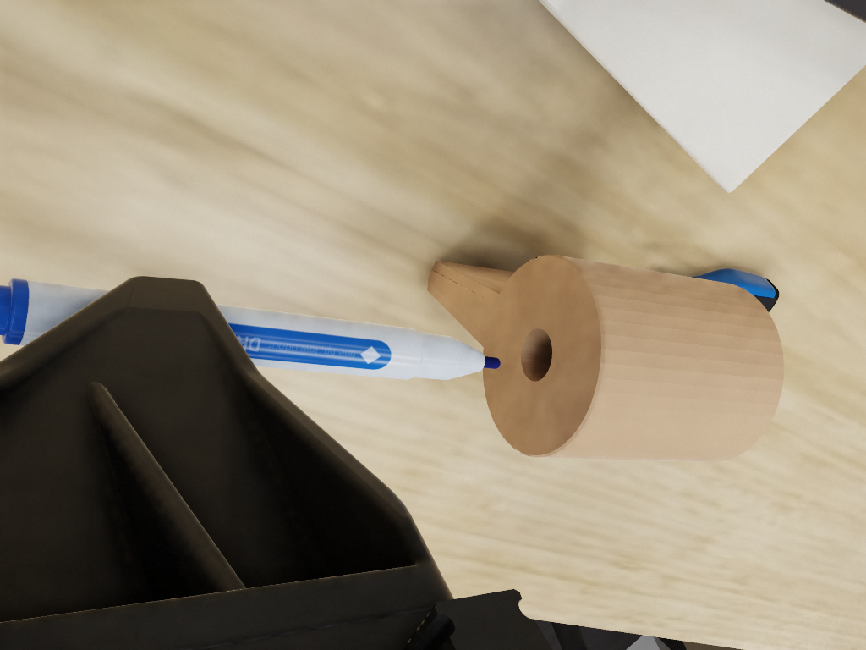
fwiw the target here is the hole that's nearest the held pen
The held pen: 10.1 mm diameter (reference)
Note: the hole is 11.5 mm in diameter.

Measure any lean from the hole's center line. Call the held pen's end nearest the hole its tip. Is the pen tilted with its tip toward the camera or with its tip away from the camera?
It's tilted 4° with its tip away from the camera.
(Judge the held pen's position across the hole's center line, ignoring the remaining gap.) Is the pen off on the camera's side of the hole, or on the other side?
the camera's side
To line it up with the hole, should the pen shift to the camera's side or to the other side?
the other side
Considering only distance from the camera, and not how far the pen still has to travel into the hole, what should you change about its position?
Move it farther from the camera
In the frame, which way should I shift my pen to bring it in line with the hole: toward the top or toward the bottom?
top
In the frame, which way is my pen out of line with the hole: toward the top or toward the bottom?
bottom
